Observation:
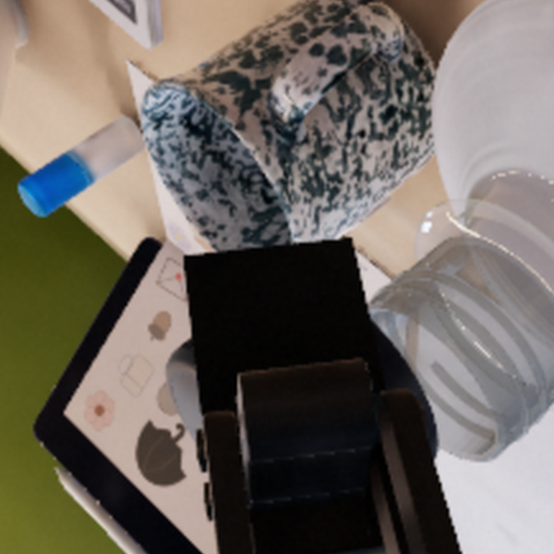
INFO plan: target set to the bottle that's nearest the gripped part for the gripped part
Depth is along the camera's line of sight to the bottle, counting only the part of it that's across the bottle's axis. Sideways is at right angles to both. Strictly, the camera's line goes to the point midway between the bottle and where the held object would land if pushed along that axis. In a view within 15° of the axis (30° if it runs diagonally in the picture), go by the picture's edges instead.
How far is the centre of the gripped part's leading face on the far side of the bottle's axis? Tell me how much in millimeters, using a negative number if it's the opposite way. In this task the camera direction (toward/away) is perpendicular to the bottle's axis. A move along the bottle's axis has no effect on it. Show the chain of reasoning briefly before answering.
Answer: Leading end at [348, 371], bottle at [424, 386]
Gap along the axis ≈ 5.1 mm
Pushed straight on, it lands at [377, 346]
Its miss has a component of 9.6 px away from the camera
Scale that way ≈ 3.4 px/mm
Offset = 9.6 / 3.4 = 2.8 mm
Final answer: 2.8
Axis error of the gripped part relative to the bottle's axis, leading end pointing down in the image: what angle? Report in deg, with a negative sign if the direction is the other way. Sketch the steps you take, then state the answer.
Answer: Leading end at [348, 371]
10 mm back along its center line: [289, 420]
If it were straight, that would be at [290, 421]
The difference has a component of 0.7 px up in the image
At about 8.31 px/mm, that's 0.7 / 8.31 = 0.1 mm
Its tail end leans asin(0.1 / 10) = 1° that way, so its leading end points down in the image
Final answer: 1
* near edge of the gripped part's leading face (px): [386, 332]
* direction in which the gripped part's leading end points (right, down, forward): [0.72, -0.59, 0.37]
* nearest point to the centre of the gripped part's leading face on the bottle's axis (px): [395, 411]
